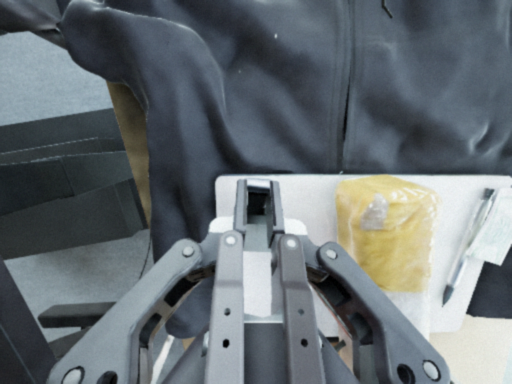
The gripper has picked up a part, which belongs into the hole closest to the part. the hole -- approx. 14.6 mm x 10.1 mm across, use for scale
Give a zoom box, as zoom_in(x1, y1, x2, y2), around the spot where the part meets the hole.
zoom_in(210, 150, 310, 250)
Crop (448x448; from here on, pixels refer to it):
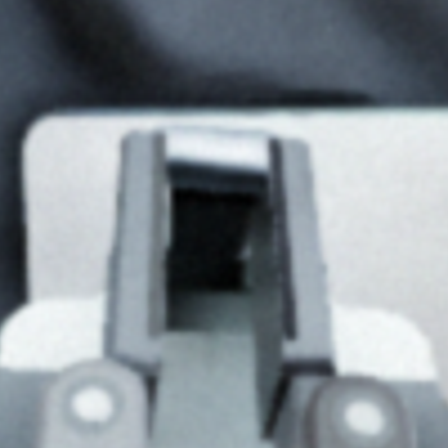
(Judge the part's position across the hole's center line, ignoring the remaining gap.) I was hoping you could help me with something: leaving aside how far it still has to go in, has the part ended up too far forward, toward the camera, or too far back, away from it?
back
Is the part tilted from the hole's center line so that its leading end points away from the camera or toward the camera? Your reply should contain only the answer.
away
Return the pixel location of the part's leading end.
(208, 236)
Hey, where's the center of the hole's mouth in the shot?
(202, 269)
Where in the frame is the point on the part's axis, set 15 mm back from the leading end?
(214, 185)
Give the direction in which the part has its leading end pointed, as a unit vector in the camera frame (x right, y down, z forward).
[-0.05, 0.55, 0.83]
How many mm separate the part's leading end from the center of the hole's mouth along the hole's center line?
3.1 mm
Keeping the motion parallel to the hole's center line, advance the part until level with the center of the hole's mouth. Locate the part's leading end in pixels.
(207, 251)
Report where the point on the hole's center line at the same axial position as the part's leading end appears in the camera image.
(204, 254)
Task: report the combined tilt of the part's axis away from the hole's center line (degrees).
22.0°
